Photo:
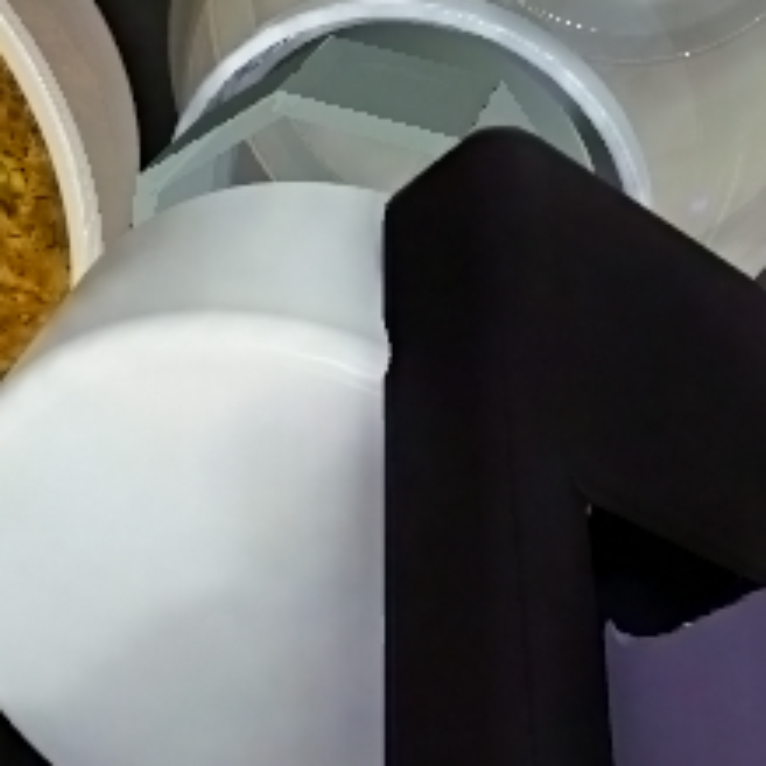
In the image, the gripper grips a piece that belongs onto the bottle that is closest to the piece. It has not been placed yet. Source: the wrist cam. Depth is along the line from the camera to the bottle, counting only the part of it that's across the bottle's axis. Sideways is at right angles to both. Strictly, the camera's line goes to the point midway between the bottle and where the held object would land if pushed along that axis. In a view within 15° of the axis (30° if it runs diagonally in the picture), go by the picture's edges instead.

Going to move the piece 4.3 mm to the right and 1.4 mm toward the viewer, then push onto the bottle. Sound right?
Not yet. That move goes the wrong way. Swing the piece's tail end 3° to the left, pivoting on its leading end. Shift the piece 4.3 mm to the left and 1.4 mm toward the viewer. Then guide it straight on.
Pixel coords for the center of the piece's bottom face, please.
[338, 461]
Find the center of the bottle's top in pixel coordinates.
[332, 320]
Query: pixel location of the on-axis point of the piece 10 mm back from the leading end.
[285, 582]
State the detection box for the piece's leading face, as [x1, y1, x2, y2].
[47, 180, 653, 703]
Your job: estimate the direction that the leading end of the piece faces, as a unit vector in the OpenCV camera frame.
[0.23, -0.41, 0.88]
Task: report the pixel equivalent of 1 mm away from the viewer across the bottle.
14.0
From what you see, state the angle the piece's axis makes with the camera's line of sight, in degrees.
39
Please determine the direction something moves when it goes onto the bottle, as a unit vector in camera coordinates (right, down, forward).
[0.27, -0.38, 0.88]
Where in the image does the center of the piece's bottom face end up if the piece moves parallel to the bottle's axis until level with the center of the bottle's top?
[385, 373]
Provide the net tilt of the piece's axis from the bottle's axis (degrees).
3
